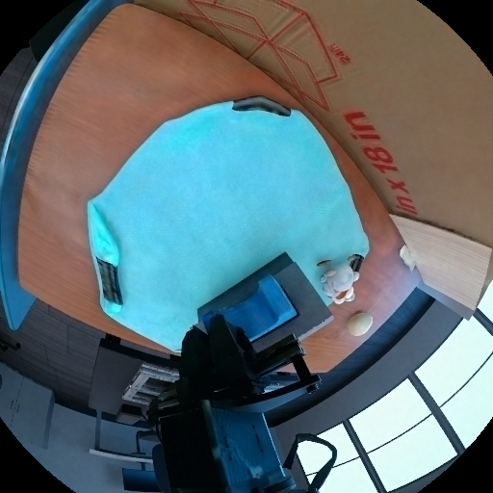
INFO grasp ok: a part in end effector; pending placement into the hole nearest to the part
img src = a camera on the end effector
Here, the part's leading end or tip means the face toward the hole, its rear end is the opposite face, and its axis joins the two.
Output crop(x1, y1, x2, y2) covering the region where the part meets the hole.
crop(180, 210, 340, 370)
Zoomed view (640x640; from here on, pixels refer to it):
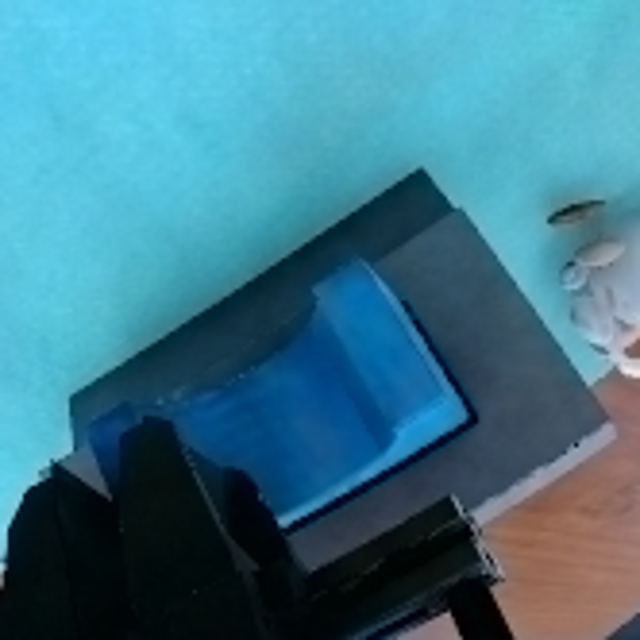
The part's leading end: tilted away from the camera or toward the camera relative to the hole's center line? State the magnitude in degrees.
7° away
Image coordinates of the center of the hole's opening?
(312, 438)
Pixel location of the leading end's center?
(305, 434)
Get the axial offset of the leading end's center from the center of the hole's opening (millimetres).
4.2
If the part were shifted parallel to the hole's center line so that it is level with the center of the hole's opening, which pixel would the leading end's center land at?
(312, 438)
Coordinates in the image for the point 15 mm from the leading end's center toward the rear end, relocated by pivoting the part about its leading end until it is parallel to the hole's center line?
(273, 417)
